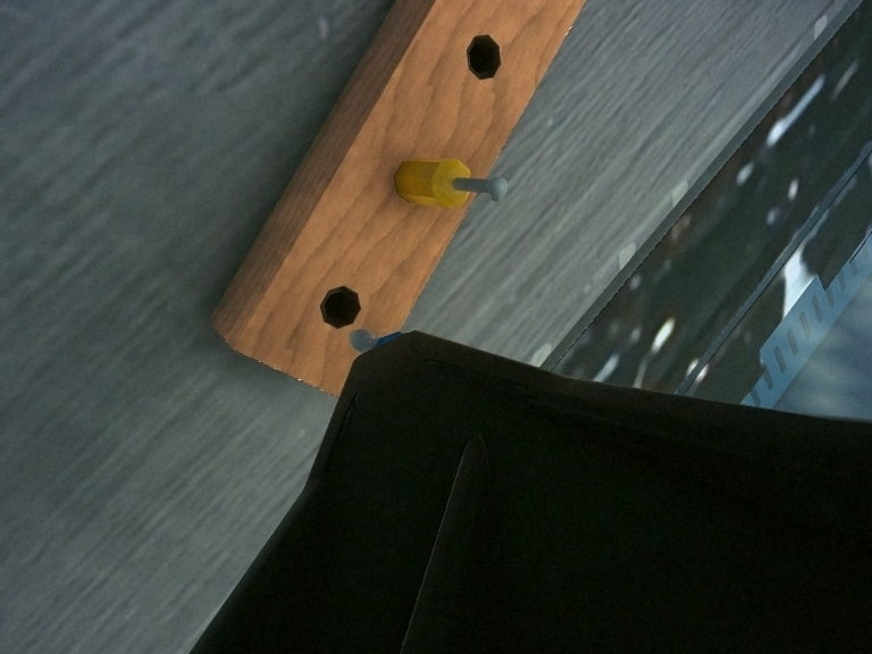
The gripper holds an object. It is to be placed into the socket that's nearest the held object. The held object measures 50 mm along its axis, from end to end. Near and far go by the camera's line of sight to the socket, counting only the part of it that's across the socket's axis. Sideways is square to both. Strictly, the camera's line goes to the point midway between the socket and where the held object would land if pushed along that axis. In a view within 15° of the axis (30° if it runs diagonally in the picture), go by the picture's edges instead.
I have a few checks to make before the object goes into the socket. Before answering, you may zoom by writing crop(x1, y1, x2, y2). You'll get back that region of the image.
crop(250, 270, 390, 410)
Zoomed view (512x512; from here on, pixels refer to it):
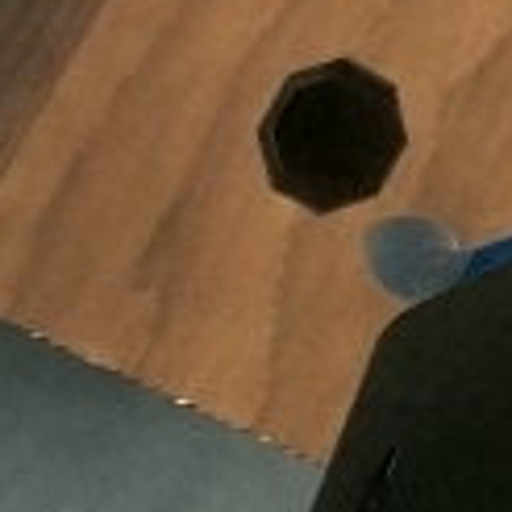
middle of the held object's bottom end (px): [375, 235]
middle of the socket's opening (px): [333, 136]
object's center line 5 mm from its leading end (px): [415, 258]
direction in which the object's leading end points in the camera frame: [-0.53, -0.23, 0.82]
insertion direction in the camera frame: [-0.51, -0.24, 0.83]
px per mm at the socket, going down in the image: 17.0
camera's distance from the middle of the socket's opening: 13.1 cm
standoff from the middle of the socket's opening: 1.4 cm
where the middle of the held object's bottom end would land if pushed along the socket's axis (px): [281, 176]
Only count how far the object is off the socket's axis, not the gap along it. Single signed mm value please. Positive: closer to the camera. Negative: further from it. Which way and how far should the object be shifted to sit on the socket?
-2
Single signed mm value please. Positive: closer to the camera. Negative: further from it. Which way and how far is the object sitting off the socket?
2
